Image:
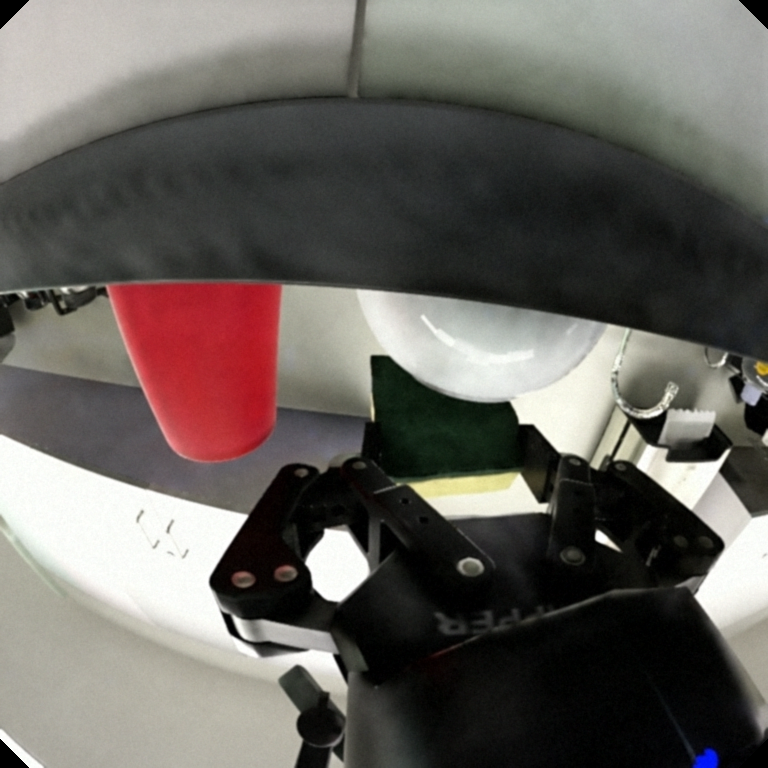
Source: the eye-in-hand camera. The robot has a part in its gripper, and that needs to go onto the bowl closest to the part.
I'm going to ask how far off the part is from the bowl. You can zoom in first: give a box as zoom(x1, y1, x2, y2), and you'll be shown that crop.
zoom(310, 260, 610, 560)
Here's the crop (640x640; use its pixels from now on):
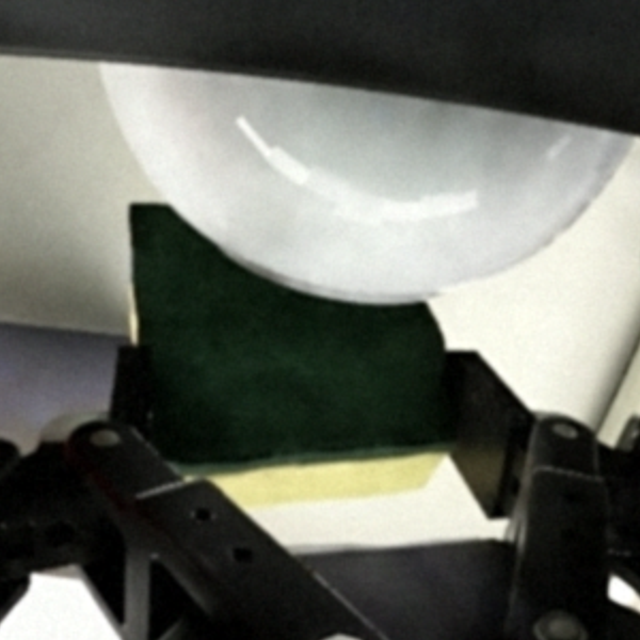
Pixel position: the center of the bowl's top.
(338, 228)
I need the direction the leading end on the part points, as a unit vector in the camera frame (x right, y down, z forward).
[0.04, -0.70, -0.71]
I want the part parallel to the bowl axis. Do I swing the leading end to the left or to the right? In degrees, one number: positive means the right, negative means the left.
-3
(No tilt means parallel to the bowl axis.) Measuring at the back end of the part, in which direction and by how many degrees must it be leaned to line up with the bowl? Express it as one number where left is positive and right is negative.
-3°
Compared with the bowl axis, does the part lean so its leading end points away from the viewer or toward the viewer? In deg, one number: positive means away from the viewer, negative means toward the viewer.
-16
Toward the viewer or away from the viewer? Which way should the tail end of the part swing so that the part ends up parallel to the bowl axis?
toward
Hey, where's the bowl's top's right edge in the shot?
(473, 256)
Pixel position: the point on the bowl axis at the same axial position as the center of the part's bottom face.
(323, 298)
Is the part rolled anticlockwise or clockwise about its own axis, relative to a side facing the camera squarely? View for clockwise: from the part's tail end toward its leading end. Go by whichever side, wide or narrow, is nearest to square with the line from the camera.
clockwise
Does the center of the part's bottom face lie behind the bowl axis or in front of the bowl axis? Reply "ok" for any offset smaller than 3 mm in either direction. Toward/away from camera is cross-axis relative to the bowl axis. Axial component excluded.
in front
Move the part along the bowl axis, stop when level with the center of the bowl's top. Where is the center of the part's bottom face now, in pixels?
(303, 235)
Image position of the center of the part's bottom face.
(289, 307)
